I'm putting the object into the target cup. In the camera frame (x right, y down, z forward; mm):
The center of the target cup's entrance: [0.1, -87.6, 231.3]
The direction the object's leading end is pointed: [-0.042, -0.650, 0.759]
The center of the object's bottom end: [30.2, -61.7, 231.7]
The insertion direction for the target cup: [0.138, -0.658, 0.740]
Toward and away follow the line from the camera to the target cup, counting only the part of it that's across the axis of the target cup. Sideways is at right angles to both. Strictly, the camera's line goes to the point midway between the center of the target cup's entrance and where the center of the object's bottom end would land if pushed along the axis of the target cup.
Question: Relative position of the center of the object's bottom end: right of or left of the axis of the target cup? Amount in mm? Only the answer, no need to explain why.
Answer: right, 35 mm

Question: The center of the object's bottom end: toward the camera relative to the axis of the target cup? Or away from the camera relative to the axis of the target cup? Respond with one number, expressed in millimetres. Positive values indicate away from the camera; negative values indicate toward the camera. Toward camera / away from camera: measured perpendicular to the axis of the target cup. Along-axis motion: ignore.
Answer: 14

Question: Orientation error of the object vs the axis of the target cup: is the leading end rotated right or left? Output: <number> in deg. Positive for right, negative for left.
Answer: -10

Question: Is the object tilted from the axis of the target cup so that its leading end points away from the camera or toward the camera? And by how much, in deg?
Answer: away, 3 deg
